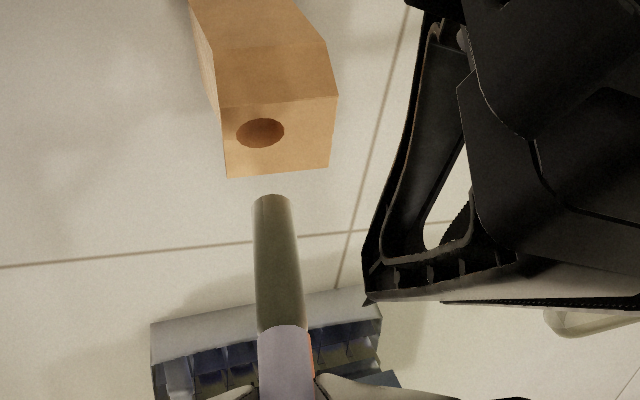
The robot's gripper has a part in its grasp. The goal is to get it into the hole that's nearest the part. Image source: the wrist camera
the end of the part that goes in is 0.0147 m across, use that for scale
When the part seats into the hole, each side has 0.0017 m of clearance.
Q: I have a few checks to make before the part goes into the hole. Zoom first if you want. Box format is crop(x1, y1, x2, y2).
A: crop(90, 30, 460, 400)
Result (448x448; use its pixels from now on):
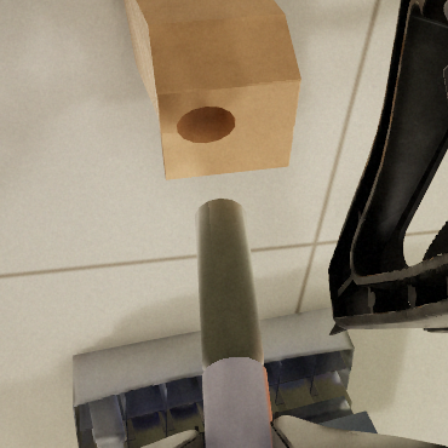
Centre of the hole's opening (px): (206, 125)
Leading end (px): (220, 215)
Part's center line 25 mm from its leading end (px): (226, 281)
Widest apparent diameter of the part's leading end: 51 px
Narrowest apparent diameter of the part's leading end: 37 px
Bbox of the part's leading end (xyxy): [194, 195, 245, 233]
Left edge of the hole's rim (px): (176, 129)
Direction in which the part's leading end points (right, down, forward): [-0.12, -0.67, 0.73]
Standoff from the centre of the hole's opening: 0.0323 m
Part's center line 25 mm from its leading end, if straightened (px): (233, 295)
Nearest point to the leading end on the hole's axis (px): (221, 216)
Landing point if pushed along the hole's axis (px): (205, 124)
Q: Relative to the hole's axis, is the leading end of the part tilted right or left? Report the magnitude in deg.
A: 3° right
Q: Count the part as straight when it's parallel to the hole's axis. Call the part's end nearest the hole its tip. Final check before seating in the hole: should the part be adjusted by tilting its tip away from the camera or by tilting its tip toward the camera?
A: It should be adjusted by tilting its tip 16° toward the camera.
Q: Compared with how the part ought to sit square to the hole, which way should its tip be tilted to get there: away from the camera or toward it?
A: Toward it
